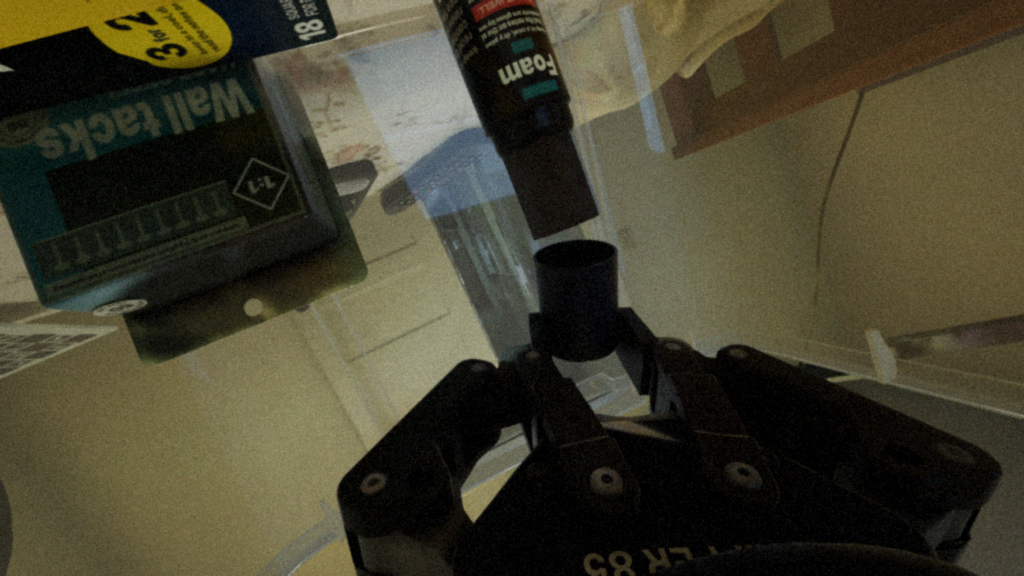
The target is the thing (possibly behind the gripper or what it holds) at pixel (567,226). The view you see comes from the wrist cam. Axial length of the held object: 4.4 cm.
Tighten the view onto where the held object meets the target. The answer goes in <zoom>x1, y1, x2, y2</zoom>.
<zoom>470, 170, 670, 370</zoom>
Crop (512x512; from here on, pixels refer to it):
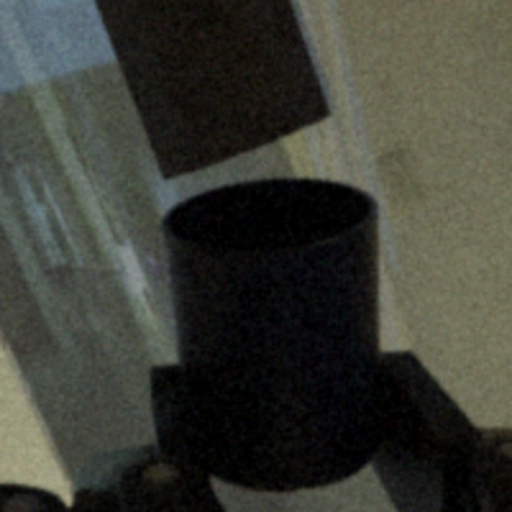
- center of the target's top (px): (250, 145)
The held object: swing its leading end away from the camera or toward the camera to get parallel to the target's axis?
away
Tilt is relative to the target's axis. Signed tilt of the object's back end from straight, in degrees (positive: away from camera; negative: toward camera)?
+13.4°
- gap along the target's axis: 11.2 mm
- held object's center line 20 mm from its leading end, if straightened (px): (309, 325)
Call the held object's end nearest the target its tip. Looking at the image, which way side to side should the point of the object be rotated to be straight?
Left
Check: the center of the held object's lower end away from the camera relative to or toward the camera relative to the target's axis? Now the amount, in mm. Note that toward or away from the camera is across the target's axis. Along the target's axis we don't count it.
Unclear from this view: somewhere between 8.0 mm toward and 20.0 mm away. A closer look or another angle would help.
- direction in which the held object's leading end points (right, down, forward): [-0.14, -0.90, -0.41]
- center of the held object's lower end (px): (266, 212)
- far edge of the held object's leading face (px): (261, 179)
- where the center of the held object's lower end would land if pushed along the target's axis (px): (242, 147)
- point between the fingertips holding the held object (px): (277, 411)
